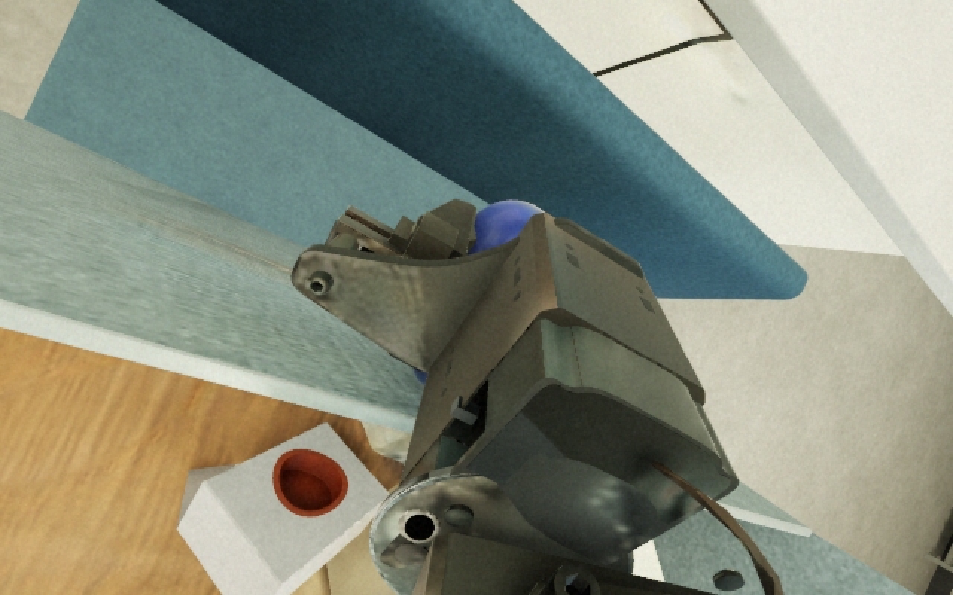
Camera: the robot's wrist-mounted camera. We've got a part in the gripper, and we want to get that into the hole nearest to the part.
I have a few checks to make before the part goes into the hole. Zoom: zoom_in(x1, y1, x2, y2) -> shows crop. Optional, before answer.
zoom_in(210, 305, 500, 595)
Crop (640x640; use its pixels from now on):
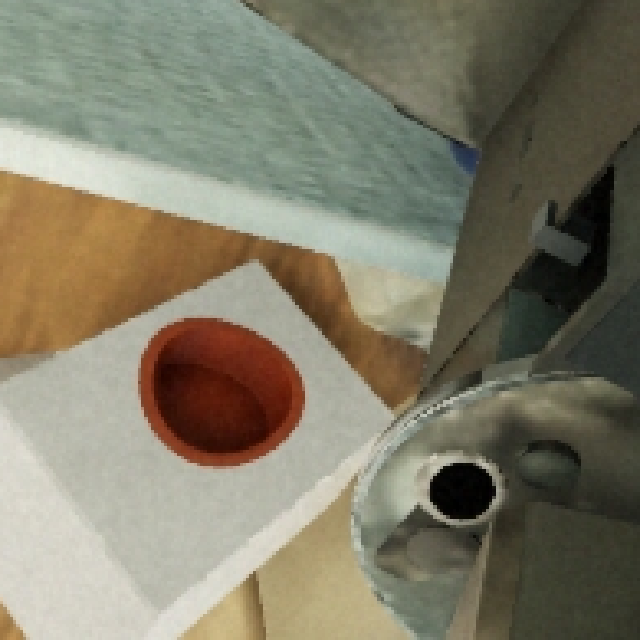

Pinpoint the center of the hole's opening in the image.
(223, 388)

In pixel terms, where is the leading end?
(473, 173)

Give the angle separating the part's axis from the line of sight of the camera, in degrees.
64

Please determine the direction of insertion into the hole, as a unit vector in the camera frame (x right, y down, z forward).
[-0.55, 0.76, 0.35]

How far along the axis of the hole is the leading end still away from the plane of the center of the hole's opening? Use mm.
77.5 mm

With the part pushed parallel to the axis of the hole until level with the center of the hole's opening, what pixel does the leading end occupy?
(272, 447)

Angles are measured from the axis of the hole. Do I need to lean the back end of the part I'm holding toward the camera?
Yes.

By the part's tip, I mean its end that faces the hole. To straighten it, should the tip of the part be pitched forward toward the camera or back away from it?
The tip should be pitched back away from the camera.

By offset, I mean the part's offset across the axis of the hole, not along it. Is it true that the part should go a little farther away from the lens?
Yes

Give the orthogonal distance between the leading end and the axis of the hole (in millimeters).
15.4
